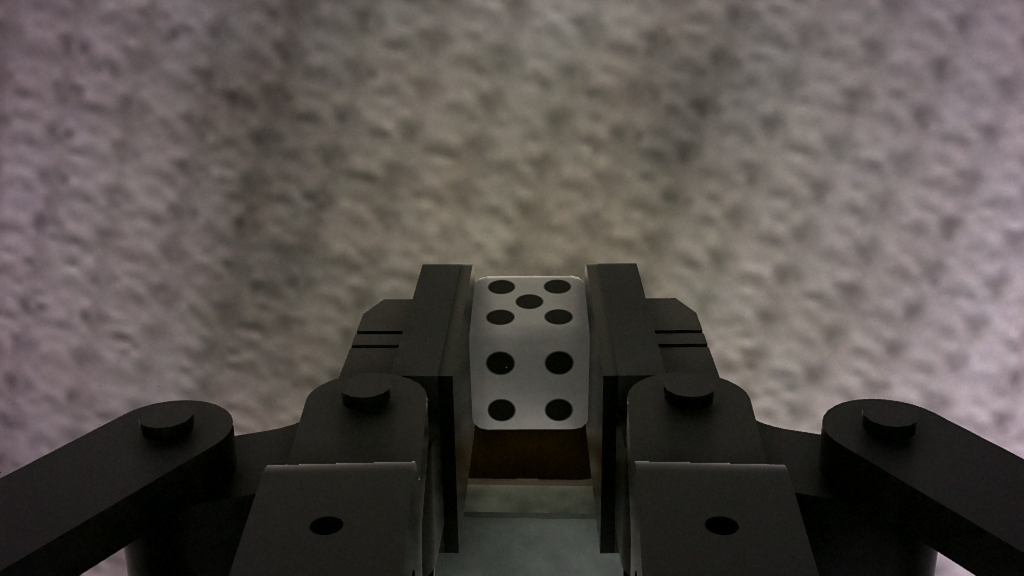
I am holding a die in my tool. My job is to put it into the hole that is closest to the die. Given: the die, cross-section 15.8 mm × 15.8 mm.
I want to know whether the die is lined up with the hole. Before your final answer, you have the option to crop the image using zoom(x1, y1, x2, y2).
zoom(370, 176, 770, 576)
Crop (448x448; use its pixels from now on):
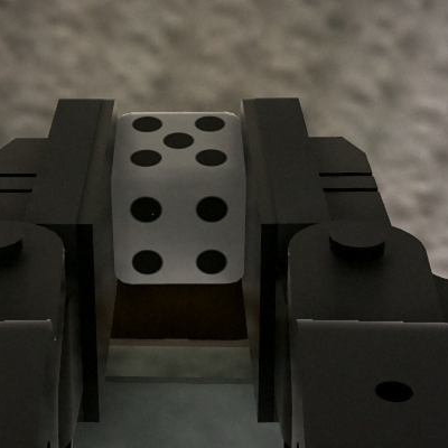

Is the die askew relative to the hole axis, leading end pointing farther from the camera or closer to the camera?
Farther

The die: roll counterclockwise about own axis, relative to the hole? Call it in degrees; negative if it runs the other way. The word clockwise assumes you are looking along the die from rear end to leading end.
2

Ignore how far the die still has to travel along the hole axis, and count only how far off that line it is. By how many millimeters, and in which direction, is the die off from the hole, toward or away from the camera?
4.3 mm toward the camera

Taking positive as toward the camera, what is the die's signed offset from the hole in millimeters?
+4.3 mm
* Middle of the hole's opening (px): [177, 305]
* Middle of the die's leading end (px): [179, 250]
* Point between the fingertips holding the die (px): [179, 197]
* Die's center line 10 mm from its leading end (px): [178, 182]
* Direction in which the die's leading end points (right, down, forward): [0.02, 0.85, 0.52]
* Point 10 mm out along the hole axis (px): [177, 232]
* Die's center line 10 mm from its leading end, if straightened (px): [179, 172]
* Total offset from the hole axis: 4.3 mm
